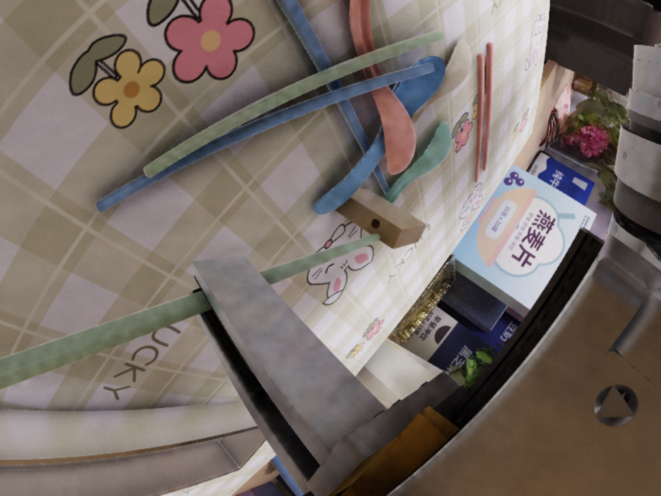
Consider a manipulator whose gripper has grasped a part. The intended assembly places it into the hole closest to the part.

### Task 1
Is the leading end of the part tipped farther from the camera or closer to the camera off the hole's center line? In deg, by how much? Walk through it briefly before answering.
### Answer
Leading end at [377, 237]
50 mm back along its center line: [334, 253]
If it were straight, that would be at [328, 247]
The difference has a component of 4.1 px closer to the camera
At about 1.36 px/mm, that's 4.1 / 1.36 = 3.0 mm
Its rear end leans asin(3.0 / 50) = 3° that way, so its leading end points farther from the camera
=> 3° farther

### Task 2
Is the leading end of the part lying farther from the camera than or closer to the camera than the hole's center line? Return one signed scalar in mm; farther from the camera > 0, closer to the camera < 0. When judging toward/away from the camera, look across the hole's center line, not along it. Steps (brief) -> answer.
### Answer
Leading end at [377, 237], hole at [375, 223]
Gap along the axis ≈ 2.3 mm
Pushed straight in, it lands at [379, 236]
Its miss has a component of 1.3 px closer to the camera
Scale that way ≈ 1.23 px/mm
Offset = 1.3 / 1.23 = 1.1 mm
=> -1.1

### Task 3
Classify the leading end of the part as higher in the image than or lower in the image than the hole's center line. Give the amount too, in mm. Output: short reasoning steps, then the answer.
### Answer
Leading end at [377, 237], hole at [375, 223]
Gap along the axis ≈ 2.3 mm
Pushed straight in, it lands at [379, 236]
Its miss has a component of 13.3 px down in the image
Scale that way ≈ 1.48 px/mm
Offset = 13.3 / 1.48 = 9.0 mm
=> 9.0 mm lower
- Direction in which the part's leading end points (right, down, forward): [0.59, -0.20, 0.78]
